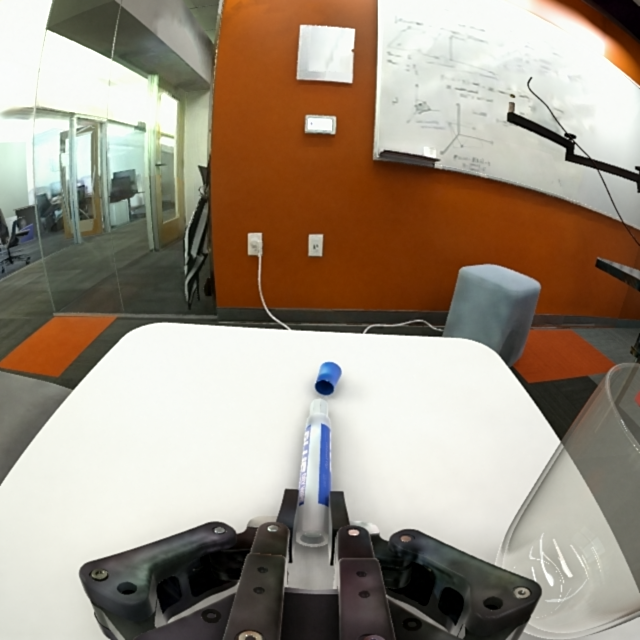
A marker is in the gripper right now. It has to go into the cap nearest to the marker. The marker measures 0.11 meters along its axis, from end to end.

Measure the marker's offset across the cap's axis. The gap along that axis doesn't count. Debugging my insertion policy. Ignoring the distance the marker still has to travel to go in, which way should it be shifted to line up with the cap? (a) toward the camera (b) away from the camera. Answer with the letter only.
a
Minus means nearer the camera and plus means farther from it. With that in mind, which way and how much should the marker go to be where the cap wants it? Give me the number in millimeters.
-3.7 mm
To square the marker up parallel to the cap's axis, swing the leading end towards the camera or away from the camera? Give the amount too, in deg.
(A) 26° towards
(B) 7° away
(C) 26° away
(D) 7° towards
D
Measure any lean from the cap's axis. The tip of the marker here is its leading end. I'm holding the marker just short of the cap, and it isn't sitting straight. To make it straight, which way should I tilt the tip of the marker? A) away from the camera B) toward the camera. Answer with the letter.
B
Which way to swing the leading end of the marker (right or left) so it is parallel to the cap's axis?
Right
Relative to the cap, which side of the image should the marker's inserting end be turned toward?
Right
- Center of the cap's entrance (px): (324, 387)
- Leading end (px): (319, 405)
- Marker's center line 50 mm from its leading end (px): (316, 453)
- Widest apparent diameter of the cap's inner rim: 18 px
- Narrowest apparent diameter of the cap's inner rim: 14 px
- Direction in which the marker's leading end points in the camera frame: [0.03, -0.36, 0.93]
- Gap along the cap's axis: 0.0171 m
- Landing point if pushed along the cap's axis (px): (324, 391)
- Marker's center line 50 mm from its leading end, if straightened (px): (300, 455)
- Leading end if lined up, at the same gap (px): (319, 401)
